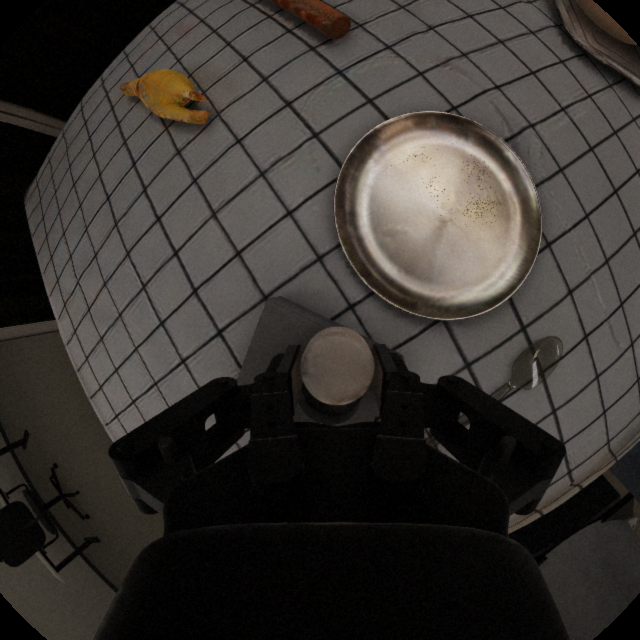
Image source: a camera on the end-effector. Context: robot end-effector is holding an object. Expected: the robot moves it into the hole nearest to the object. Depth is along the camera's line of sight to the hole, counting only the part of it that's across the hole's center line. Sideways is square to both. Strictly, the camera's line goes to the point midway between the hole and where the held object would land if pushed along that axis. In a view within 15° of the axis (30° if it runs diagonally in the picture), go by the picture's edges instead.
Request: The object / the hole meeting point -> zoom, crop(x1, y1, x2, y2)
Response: crop(220, 240, 450, 470)
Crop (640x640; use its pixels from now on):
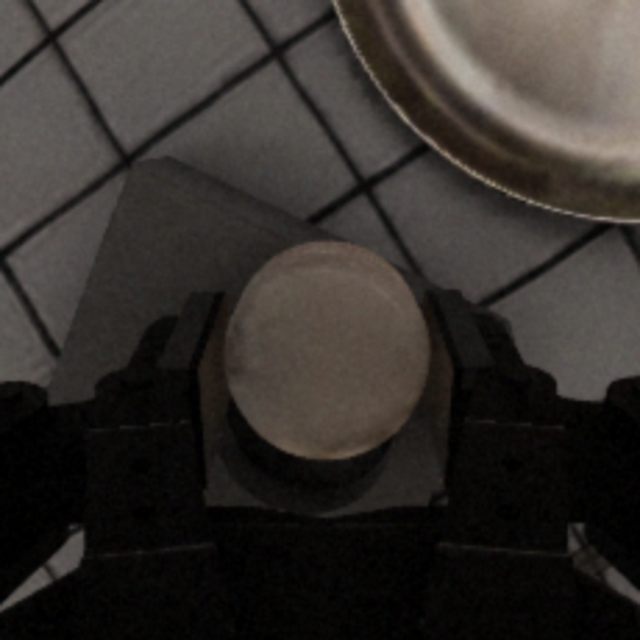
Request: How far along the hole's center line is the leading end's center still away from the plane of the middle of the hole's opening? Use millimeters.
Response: 7.8 mm
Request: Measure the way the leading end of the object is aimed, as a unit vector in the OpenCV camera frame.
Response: [0.06, -0.12, 0.99]
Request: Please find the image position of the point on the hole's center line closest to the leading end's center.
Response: (293,442)
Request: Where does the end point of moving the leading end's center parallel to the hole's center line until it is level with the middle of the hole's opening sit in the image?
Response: (332,326)
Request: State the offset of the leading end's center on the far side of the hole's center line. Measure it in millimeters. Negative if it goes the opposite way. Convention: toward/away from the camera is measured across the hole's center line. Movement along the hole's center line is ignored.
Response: -24.5
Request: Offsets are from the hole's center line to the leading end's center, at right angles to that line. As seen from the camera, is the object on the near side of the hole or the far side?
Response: near
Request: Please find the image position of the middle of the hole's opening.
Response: (301,428)
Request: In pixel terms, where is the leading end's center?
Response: (326,336)
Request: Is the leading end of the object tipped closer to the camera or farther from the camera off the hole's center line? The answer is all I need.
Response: farther
